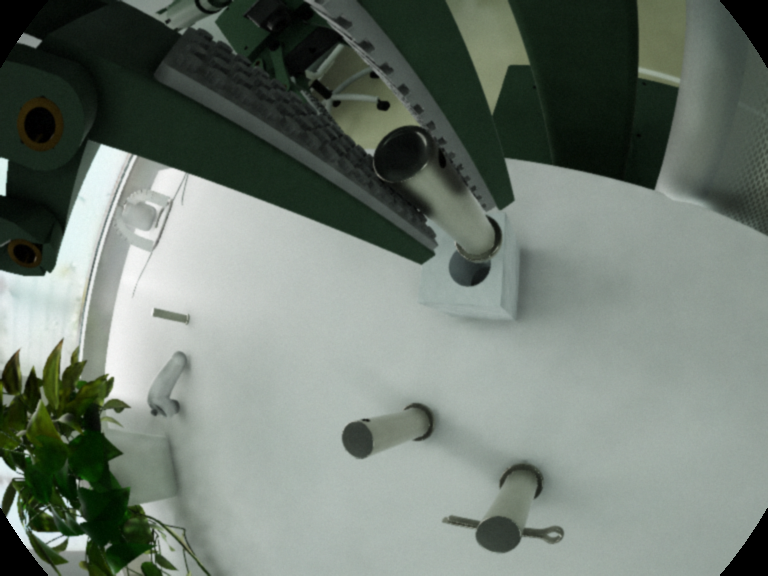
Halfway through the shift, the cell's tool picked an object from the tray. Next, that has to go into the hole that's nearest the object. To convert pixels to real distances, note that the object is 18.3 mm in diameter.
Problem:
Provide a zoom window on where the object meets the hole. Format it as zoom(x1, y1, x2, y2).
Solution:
zoom(400, 60, 660, 320)
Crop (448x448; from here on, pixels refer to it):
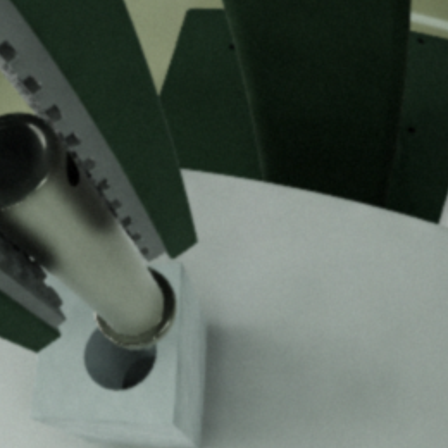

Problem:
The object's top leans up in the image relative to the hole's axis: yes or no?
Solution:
no

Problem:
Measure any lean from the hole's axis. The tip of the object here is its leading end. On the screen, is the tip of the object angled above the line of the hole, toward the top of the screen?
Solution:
Yes

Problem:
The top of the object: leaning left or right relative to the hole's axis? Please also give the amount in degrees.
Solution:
2° right

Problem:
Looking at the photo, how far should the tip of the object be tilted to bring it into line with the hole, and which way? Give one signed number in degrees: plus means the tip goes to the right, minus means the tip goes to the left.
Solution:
2°
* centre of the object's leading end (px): (136, 308)
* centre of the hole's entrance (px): (119, 353)
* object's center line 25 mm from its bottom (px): (104, 270)
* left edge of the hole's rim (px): (84, 359)
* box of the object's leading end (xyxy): [97, 269, 177, 349]
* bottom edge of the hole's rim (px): (122, 390)
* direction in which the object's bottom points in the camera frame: [0.51, 0.12, 0.85]
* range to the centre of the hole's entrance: 14.9 cm
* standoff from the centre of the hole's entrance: 31.1 mm
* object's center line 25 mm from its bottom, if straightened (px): (98, 257)
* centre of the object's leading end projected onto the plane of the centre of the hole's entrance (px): (167, 351)
